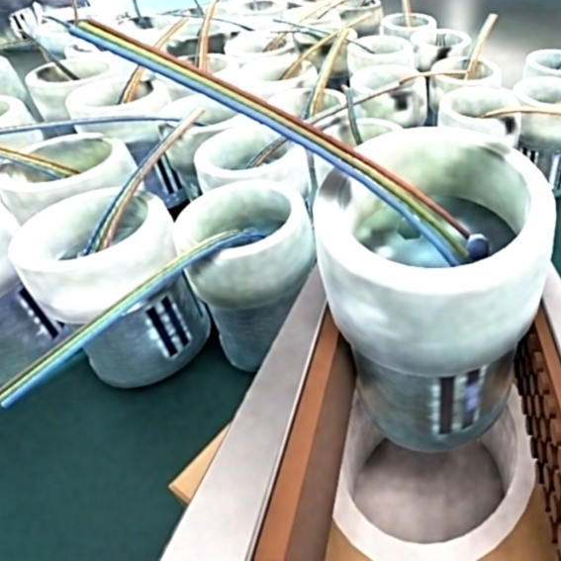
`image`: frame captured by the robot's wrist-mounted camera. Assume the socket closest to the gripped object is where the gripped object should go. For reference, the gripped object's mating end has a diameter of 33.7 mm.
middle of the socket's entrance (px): (430, 436)
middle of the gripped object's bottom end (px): (435, 368)
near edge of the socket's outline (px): (428, 544)
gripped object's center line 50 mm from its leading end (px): (435, 203)
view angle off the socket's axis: 26 degrees
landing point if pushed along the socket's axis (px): (435, 377)
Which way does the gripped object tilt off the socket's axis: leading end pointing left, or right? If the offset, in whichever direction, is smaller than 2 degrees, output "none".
none
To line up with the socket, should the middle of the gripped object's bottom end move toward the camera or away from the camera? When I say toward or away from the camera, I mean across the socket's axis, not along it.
toward
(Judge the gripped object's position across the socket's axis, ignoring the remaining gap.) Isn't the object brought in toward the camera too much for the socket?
No
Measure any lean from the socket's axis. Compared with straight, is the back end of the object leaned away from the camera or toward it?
Toward the camera
